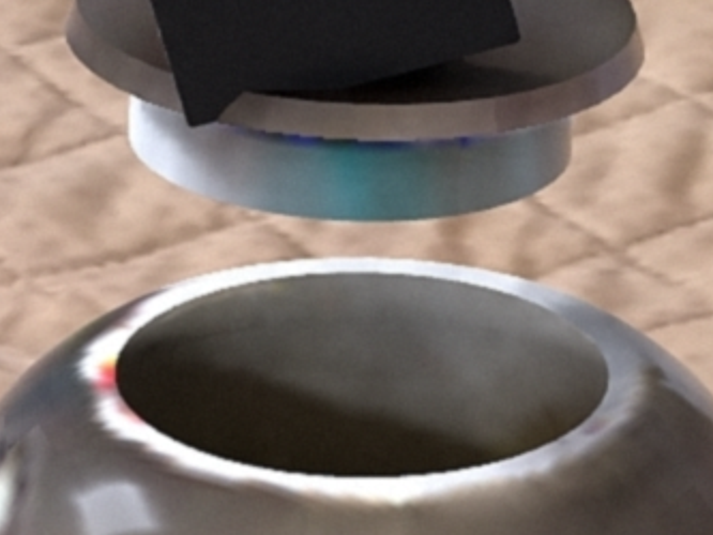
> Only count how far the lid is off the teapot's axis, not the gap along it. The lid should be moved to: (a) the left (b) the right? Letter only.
b

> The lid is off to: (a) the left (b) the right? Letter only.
a

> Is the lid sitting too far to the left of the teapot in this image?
Yes

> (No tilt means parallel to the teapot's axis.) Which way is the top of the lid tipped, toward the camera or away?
away

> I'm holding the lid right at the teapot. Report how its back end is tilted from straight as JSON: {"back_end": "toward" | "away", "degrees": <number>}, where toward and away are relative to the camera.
{"back_end": "away", "degrees": 2}

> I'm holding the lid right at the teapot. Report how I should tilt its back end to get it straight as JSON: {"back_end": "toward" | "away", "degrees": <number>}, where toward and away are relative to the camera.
{"back_end": "toward", "degrees": 2}

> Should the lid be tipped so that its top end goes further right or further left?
left

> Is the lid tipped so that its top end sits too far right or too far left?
right

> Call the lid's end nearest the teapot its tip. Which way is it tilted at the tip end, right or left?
left

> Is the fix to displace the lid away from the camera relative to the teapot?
No

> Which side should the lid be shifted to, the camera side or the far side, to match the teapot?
The camera side, 4.0 mm.
